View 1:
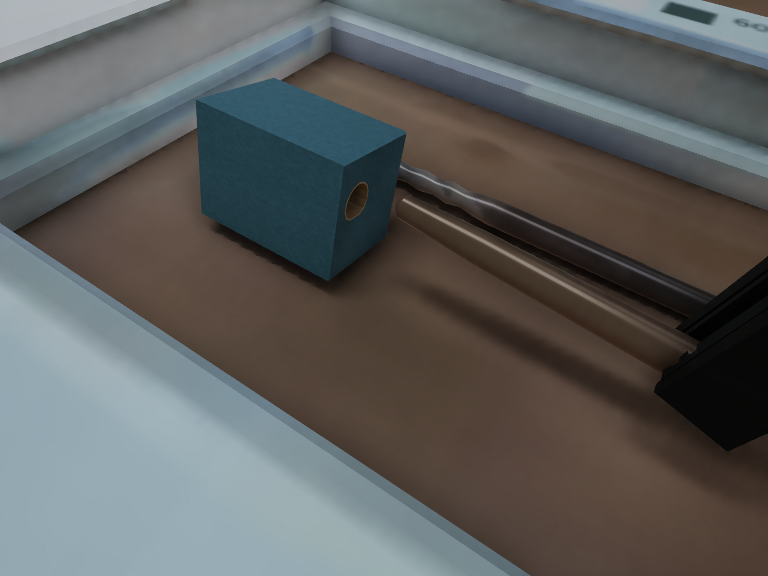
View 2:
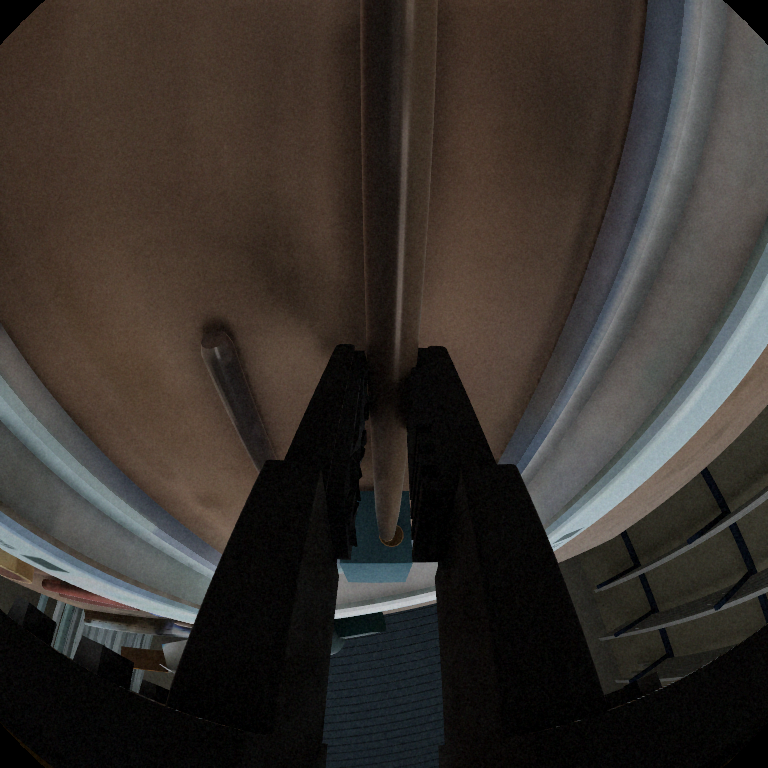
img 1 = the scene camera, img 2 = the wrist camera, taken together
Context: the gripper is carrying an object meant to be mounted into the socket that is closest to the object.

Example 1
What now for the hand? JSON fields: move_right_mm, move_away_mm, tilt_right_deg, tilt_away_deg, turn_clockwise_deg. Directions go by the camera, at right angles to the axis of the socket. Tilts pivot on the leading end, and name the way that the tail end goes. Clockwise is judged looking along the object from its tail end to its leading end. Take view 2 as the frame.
{"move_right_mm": 1.6, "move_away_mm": 3.0, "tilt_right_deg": 1, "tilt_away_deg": -5, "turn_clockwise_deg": 0}
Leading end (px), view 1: (398, 203)
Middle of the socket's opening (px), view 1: (357, 201)
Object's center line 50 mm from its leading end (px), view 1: (606, 317)
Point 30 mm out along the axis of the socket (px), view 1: (473, 255)
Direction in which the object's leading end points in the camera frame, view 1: [-0.83, -0.50, 0.26]
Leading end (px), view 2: (386, 534)
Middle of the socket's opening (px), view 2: (390, 535)
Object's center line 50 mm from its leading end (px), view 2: (389, 455)
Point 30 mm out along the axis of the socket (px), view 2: (393, 506)
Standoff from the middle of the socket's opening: 9.4 mm
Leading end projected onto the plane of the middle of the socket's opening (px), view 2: (386, 542)
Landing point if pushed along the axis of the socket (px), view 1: (363, 187)

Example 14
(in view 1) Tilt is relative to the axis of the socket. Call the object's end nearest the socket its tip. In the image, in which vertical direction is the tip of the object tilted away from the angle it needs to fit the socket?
Up

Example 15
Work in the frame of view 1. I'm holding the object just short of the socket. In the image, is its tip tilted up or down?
Up
